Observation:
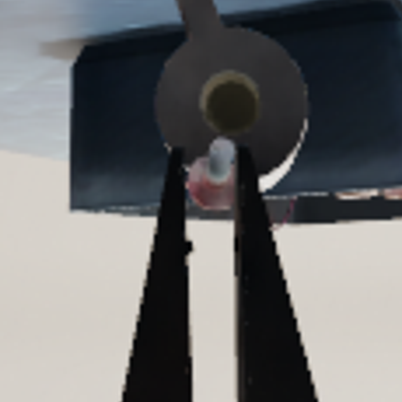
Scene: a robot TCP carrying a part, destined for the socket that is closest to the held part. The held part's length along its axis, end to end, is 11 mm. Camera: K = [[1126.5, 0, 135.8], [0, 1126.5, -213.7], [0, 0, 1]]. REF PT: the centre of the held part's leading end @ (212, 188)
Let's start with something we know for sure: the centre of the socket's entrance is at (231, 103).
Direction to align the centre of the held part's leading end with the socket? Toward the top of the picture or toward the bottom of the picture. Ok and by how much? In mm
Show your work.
Leading end at (212, 188), socket at (231, 103)
Gap along the axis ≈ 3.1 mm
Pushed straight in, it lands at (213, 189)
Its miss has a component of 86.3 px toward the bottom of the picture
Scale that way ≈ 9.29 px/mm
Offset = 86.3 / 9.29 = 9.3 mm
=> up, 9.3 mm

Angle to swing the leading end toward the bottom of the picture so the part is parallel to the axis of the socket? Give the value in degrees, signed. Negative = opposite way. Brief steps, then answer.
Leading end at (212, 188)
10 mm back along its center line: (221, 152)
If it were straight, that would be at (209, 183)
The difference has a component of 31.3 px toward the top of the picture
At about 10.42 px/mm, that's 31.3 / 10.42 = 3.0 mm
Its rear end leans asin(3.0 / 10) = 17° that way, so its leading end points toward the bottom of the picture
=> -17

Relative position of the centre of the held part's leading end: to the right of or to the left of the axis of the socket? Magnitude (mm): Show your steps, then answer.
Leading end at (212, 188), socket at (231, 103)
Gap along the axis ≈ 3.1 mm
Pushed straight in, it lands at (213, 189)
Its miss has a component of 19.6 px to the left
Scale that way ≈ 8.9 px/mm
Offset = 19.6 / 8.9 = 2.2 mm
=> left, 2.2 mm

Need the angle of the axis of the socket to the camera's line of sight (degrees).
7°

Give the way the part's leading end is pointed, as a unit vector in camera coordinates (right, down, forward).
[-0.04, 0.64, 0.77]
